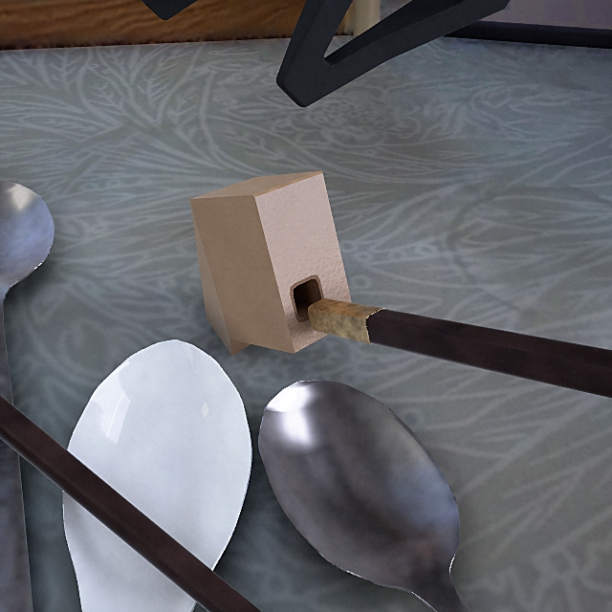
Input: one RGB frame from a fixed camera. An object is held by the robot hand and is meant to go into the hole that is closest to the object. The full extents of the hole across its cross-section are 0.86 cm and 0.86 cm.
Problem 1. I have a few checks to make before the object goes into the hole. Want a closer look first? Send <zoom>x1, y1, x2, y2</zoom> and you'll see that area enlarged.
<zoom>260, 230, 420, 390</zoom>
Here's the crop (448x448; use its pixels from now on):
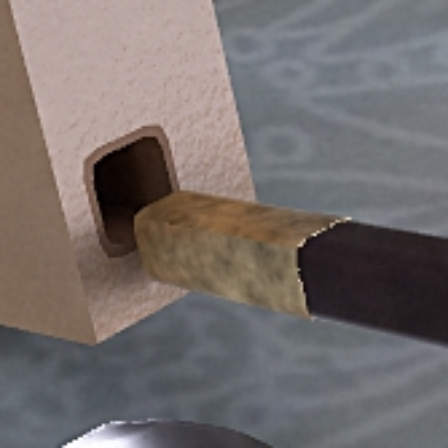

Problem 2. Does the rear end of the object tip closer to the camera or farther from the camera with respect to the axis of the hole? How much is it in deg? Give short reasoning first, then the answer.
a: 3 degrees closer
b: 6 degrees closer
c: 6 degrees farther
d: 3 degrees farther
If it were straight, the object would be seen about 42° from end-on
It's seen about 39° from end-on
Its rear end leans 42 - 39 = 3° closer to the camera, so its leading end points farther from the camera
Final answer: a

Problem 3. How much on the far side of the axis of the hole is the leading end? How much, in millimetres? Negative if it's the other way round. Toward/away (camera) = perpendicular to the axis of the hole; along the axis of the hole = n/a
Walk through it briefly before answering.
Leading end at [161, 234], hole at [134, 190]
Gap along the axis ≈ 1.8 mm
Pushed straight in, it lands at [148, 232]
Its miss has a component of 19.3 px farther from the camera
Scale that way ≈ 8.41 px/mm
Offset = 19.3 / 8.41 = 2.3 mm
Final answer: 2.3

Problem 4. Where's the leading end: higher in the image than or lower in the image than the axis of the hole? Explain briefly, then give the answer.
Leading end at [161, 234], hole at [134, 190]
Gap along the axis ≈ 1.8 mm
Pushed straight in, it lands at [148, 232]
Its miss has a component of 39.0 px down in the image
Scale that way ≈ 11.14 px/mm
Offset = 39.0 / 11.14 = 3.5 mm
Final answer: Lower
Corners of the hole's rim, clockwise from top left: [87, 163], [158, 129], [179, 217], [110, 253]
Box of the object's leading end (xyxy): [122, 183, 199, 285]
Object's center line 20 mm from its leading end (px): [315, 265]
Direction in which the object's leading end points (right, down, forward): [-0.61, -0.12, 0.79]
